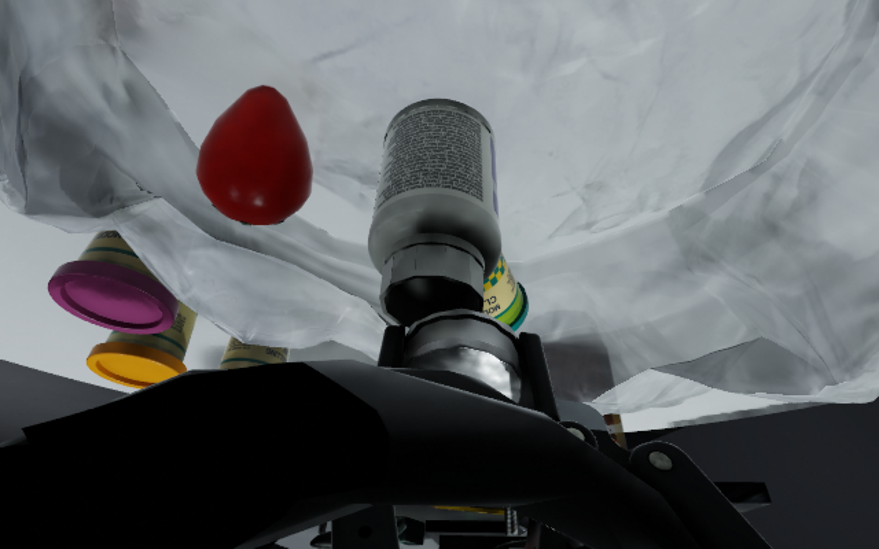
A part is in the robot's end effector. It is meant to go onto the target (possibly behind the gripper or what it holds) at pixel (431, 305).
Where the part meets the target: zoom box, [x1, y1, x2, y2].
[350, 220, 620, 490]
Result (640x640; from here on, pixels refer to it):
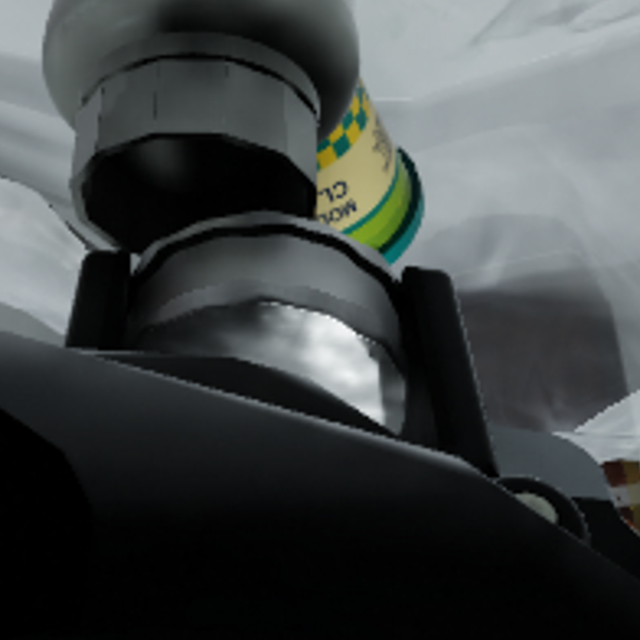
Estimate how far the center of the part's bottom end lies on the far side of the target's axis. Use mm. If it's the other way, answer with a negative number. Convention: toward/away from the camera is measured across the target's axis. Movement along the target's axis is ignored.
12.3
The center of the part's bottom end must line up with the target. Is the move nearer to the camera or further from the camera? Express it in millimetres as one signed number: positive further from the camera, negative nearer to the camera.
-12.3
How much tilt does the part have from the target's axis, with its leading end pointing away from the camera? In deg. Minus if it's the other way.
17
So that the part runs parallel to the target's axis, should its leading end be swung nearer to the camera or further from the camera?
nearer
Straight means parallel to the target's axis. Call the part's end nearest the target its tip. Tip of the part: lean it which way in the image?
Left
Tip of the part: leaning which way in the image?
Right
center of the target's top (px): (194, 204)
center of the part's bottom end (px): (262, 319)
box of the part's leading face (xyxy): [119, 210, 406, 412]
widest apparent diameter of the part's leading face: 288 px
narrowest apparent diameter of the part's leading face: 201 px
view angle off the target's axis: 57°
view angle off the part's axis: 46°
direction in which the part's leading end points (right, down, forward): [0.06, -0.60, 0.80]
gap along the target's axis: 10.9 mm
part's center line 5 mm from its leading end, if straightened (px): (262, 352)
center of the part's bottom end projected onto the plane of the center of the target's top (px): (262, 251)
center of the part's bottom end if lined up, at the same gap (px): (190, 274)
